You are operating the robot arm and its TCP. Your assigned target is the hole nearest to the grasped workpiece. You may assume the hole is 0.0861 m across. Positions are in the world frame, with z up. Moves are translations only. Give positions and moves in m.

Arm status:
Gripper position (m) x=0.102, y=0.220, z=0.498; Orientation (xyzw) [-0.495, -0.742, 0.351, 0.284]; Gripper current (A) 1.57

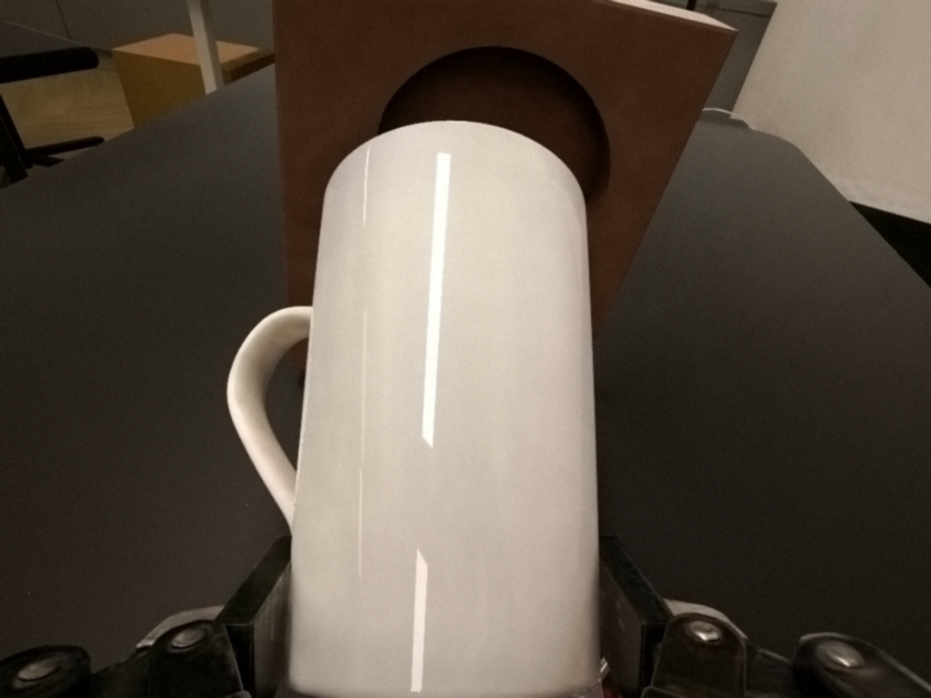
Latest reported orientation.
[-0.495, -0.742, 0.351, 0.284]

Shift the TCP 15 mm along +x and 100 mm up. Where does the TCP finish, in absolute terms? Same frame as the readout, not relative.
x=0.117, y=0.220, z=0.598
